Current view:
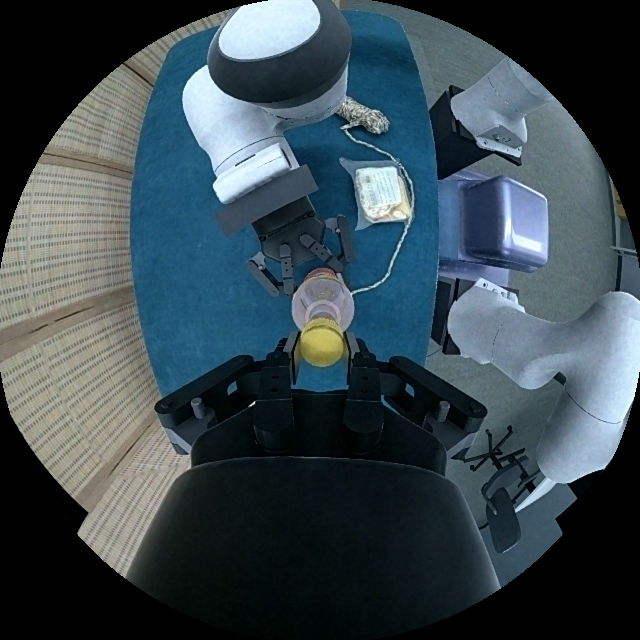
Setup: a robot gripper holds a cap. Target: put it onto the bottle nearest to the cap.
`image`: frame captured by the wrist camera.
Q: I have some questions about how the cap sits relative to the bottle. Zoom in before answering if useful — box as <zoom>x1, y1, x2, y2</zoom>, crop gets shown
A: <zoom>270, 290, 370, 390</zoom>
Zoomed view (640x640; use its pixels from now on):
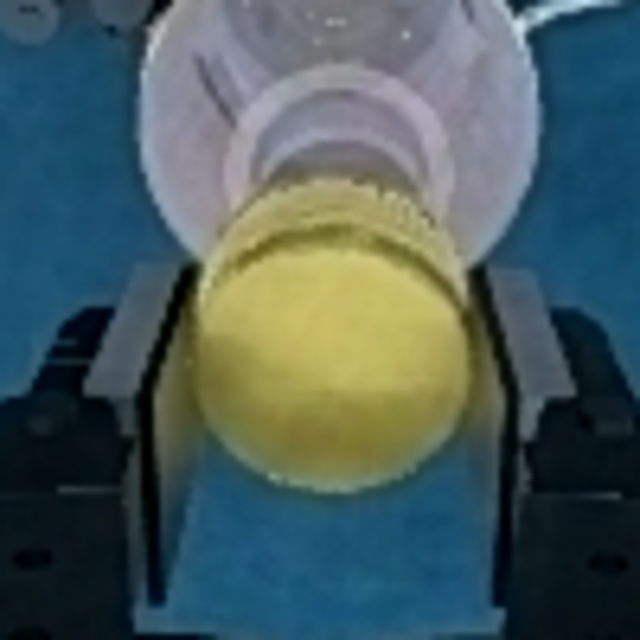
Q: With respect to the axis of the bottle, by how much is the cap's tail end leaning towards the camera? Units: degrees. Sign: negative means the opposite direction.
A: 0
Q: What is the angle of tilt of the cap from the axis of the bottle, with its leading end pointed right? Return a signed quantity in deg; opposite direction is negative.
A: 0
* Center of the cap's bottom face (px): (333, 297)
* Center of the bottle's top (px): (339, 221)
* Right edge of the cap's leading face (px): (465, 301)
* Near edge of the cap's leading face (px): (337, 170)
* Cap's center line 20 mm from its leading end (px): (332, 369)
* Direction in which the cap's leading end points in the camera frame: [0.01, -0.30, 0.95]
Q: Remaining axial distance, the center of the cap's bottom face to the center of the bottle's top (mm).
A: Hard to tell from this far: roughly 14 to 33 mm. A closer look would settle it.
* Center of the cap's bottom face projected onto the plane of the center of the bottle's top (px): (335, 237)
